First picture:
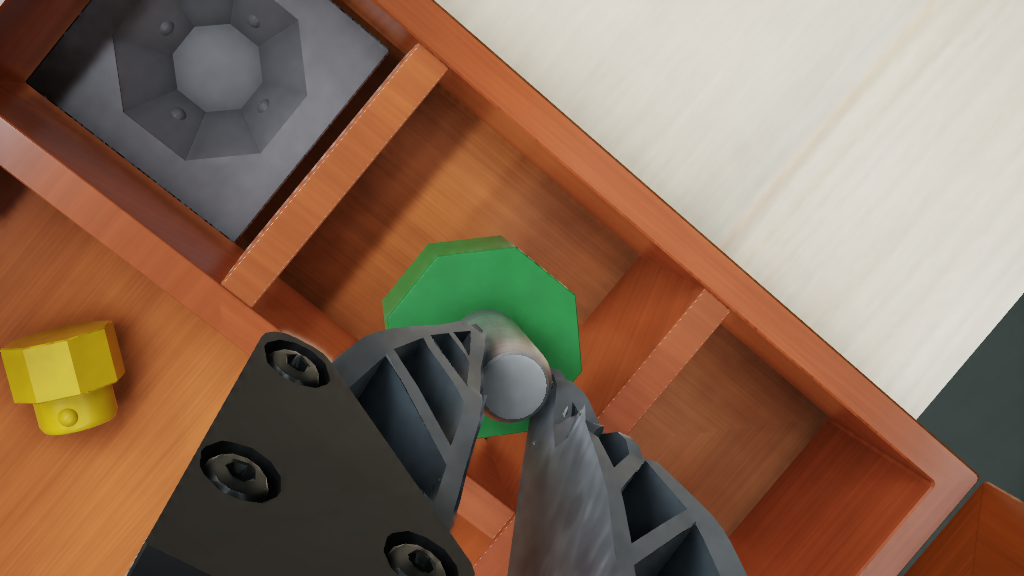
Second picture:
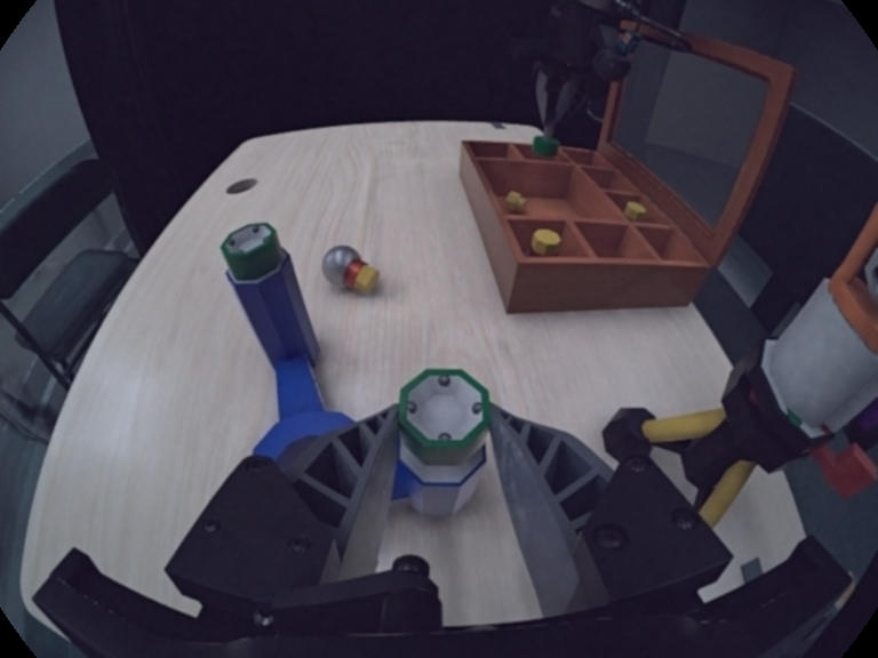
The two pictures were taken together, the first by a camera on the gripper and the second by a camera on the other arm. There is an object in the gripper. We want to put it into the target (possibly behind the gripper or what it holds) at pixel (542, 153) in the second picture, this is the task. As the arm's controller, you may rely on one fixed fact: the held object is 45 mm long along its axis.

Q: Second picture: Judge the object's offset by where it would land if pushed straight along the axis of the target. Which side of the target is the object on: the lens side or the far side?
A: the lens side
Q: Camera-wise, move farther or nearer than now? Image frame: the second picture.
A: Farther
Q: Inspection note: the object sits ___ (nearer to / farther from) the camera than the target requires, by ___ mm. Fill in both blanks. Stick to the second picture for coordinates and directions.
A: Nearer to, 3.9 mm
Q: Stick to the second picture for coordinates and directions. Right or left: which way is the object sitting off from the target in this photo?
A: right
